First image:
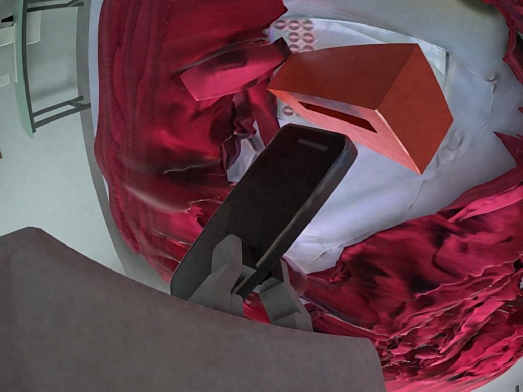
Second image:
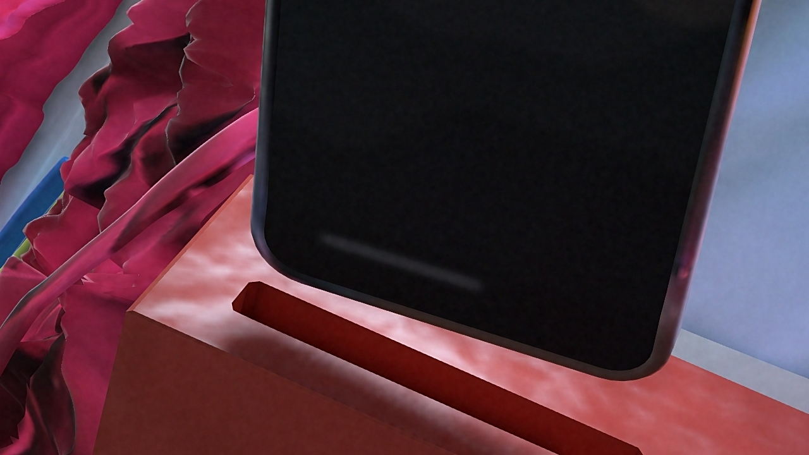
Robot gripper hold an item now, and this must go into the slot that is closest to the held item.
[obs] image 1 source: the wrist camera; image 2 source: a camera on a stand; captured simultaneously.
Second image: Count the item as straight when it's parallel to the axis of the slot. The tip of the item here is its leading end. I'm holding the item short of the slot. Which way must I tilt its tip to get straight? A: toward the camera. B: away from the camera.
A
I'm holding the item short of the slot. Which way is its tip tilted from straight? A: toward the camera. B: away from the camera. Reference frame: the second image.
B
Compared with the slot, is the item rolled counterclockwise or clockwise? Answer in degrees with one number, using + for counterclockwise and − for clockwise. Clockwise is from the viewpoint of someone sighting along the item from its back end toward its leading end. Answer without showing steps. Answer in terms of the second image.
1.1
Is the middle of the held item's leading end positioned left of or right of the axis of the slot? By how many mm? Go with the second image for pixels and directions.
0 mm
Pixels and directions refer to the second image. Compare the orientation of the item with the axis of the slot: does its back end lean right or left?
Left
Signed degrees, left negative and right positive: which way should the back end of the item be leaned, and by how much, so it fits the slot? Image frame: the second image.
+7.6°
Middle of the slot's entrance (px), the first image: (330, 112)
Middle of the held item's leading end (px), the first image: (317, 130)
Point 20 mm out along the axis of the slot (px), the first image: (312, 137)
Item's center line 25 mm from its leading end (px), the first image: (294, 161)
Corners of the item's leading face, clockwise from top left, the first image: (287, 121), (349, 133), (358, 145), (296, 129)
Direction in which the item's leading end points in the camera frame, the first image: [0.60, -0.79, -0.07]
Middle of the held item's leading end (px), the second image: (456, 318)
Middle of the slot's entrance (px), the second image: (436, 379)
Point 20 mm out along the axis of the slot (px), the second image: (466, 294)
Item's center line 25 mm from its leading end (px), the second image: (474, 208)
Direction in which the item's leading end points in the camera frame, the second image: [-0.11, 0.79, 0.61]
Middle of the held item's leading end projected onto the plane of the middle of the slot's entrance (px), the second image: (435, 379)
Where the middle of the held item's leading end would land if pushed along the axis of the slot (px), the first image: (330, 112)
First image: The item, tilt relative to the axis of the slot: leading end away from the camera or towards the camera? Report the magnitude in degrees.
9.2 degrees away
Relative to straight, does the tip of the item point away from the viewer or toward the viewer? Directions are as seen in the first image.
away
